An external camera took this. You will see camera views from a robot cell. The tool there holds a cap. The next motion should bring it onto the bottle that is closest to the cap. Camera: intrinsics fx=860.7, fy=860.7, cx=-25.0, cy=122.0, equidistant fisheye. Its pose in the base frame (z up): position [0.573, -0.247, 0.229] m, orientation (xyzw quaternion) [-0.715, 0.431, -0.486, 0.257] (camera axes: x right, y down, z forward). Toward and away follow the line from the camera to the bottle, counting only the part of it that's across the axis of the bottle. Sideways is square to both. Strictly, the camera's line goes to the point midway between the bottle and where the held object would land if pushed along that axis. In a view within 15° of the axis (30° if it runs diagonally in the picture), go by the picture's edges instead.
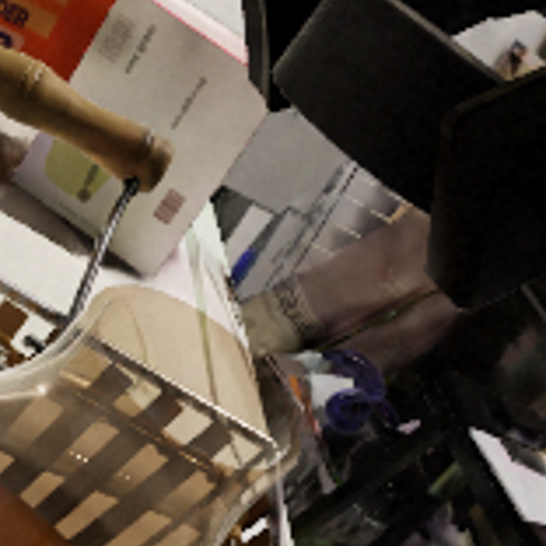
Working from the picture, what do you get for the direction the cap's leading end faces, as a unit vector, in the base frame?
[0.01, -0.02, -1.00]
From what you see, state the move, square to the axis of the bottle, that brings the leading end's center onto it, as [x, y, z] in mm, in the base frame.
[-18.0, 9.1, 0.0]
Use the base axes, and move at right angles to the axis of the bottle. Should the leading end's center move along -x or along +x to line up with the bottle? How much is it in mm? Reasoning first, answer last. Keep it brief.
Move right ≈ 0.3 mm, along [-0.46, -0.89, 0.00]
Move to the far side ≈ -20.2 mm, along [0.89, -0.46, 0.00]
x: 0.3 × -0.46 + -20.2 × 0.89 = -18.1 mm
So: 18.1 mm -x
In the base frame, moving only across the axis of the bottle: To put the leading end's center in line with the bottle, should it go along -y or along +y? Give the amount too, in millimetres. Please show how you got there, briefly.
Move right ≈ 0.3 mm, along [-0.46, -0.89, 0.00]
Move to the far side ≈ -20.2 mm, along [0.89, -0.46, 0.00]
y: 0.3 × -0.89 + -20.2 × -0.46 = 9.0 mm
So: 9.0 mm +y
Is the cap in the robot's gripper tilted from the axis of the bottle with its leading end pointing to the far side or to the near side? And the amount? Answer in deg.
1° to the far side
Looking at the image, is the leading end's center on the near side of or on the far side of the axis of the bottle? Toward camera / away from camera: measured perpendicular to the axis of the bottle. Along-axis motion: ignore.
far side
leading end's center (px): [381, 149]
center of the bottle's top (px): [198, 377]
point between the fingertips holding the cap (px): [334, 127]
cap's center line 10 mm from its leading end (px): [433, 75]
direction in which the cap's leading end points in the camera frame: [-0.45, 0.79, 0.40]
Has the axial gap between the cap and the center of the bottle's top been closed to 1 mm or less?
no
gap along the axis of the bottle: 25.1 mm
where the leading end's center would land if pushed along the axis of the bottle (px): [249, 314]
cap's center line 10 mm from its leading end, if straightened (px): [435, 76]
